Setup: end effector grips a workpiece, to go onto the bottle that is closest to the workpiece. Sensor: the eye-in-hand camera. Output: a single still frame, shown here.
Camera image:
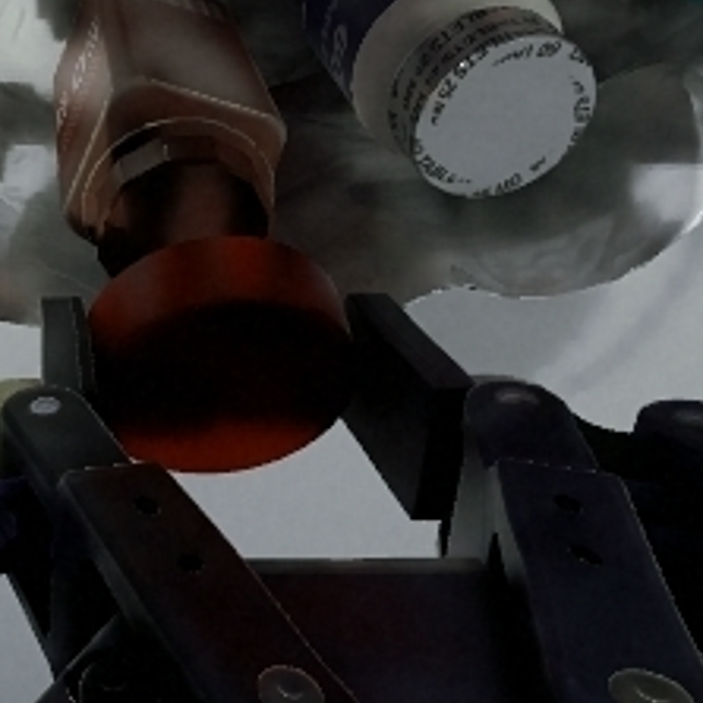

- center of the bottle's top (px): [185, 238]
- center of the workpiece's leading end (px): [209, 334]
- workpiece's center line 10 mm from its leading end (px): [218, 376]
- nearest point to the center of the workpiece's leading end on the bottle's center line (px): [218, 365]
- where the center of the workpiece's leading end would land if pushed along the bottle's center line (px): [177, 209]

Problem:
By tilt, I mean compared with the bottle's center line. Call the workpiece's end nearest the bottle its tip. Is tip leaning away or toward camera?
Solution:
toward

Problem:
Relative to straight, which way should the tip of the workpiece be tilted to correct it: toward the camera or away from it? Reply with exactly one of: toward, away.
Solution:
away

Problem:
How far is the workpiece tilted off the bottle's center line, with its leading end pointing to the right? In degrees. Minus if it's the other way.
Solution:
+2

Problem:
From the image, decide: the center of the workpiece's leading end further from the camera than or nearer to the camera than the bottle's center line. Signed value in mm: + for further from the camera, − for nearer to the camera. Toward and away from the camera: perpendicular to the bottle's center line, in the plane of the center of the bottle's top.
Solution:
-8

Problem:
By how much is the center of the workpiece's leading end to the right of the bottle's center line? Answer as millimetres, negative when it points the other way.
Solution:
0
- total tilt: 5 deg
